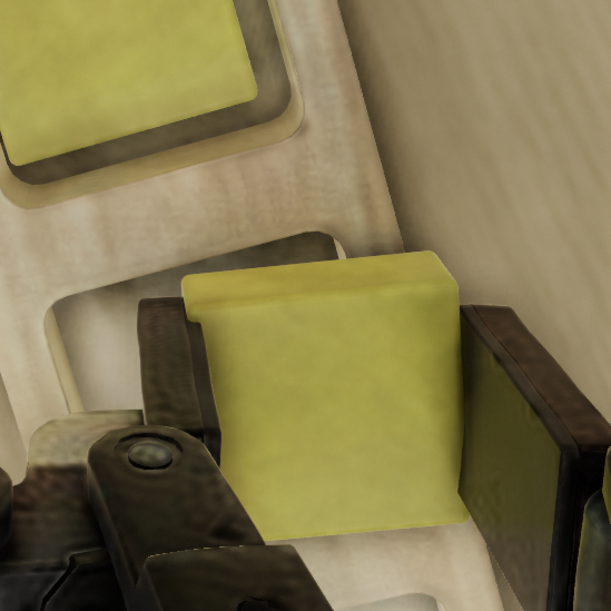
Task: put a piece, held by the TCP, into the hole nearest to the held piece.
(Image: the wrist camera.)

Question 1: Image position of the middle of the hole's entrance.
[226, 404]

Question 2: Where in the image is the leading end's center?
[315, 376]

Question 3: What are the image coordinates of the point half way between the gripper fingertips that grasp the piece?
[315, 371]

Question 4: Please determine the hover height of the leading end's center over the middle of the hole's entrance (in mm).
1.9 mm

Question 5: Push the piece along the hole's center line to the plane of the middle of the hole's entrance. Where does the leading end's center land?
[313, 371]

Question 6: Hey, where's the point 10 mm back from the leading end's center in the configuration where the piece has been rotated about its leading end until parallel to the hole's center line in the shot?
[328, 410]

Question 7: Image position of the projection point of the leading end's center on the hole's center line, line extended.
[227, 410]

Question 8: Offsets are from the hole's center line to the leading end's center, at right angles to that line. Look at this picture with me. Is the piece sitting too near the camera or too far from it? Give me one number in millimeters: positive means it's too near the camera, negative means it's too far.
+1.4 mm

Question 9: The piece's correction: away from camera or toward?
Away from the camera.

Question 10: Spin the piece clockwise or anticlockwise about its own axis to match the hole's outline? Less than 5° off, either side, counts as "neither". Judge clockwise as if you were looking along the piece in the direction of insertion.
anticlockwise

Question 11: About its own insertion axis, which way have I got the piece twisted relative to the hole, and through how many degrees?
Clockwise, through 10 degrees.

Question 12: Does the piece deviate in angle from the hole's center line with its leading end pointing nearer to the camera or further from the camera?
nearer

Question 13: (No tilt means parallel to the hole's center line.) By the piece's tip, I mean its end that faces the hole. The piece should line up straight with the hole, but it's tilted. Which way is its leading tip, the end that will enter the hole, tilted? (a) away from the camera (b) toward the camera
b
